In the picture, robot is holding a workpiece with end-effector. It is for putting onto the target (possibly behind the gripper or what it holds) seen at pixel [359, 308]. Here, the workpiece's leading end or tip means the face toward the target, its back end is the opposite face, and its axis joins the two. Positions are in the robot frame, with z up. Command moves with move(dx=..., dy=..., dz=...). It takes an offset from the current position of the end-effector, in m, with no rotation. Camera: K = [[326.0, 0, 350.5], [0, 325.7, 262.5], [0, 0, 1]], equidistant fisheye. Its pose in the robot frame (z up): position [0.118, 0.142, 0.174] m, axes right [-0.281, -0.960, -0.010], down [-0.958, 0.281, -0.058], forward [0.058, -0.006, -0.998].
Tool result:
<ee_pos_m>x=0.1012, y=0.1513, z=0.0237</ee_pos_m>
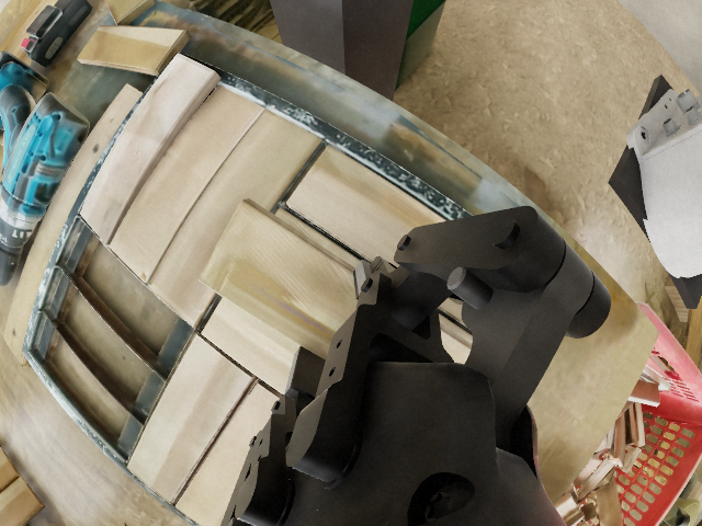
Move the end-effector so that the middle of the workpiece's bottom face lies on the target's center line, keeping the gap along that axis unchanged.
move(dx=0.0015, dy=-0.0042, dz=0.0000)
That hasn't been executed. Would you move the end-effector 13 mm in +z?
move(dx=0.0000, dy=0.0000, dz=0.0130)
